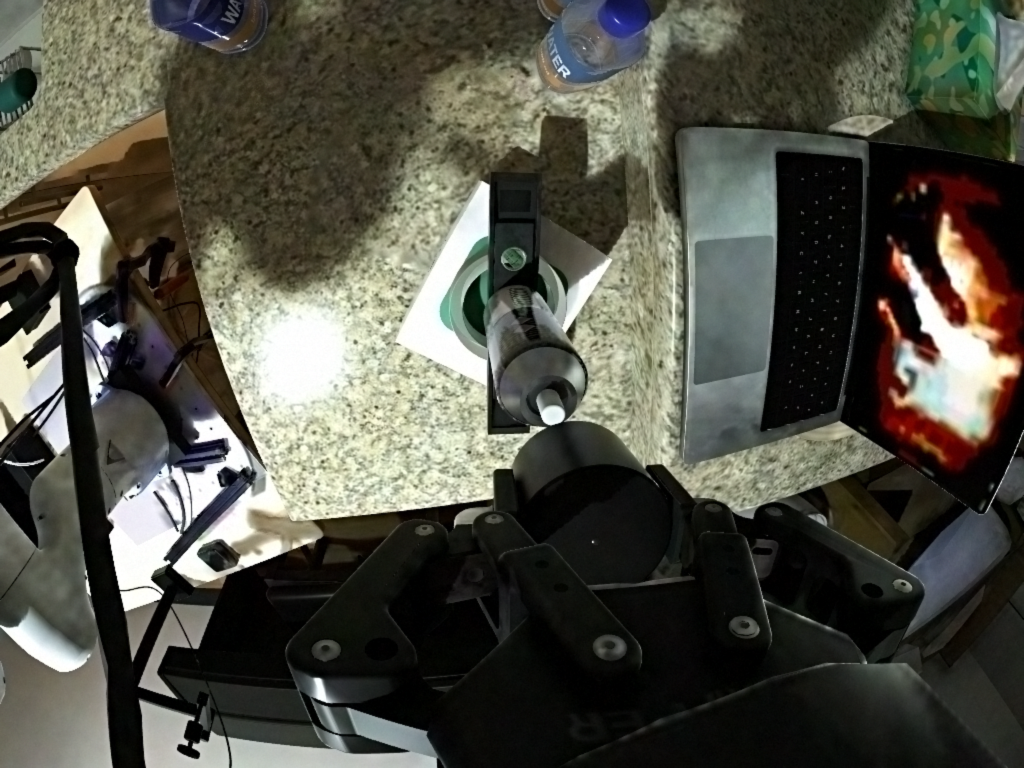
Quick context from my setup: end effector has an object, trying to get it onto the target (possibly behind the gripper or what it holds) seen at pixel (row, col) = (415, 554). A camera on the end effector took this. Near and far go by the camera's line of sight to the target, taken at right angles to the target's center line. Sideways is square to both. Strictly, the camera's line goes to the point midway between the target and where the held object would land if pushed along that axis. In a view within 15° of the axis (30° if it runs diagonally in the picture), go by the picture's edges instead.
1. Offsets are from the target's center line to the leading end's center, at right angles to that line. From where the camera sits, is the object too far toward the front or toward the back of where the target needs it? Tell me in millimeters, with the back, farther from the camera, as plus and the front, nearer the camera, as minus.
+4 mm
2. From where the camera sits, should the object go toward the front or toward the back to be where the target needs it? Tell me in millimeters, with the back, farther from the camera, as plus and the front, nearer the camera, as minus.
-4 mm
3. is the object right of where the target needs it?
no
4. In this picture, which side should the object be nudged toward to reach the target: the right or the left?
It should be nudged toward the right.
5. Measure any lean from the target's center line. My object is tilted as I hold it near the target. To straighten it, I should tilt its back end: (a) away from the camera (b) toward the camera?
a
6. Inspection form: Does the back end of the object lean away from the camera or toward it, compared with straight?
The back end leans 16° toward the camera.
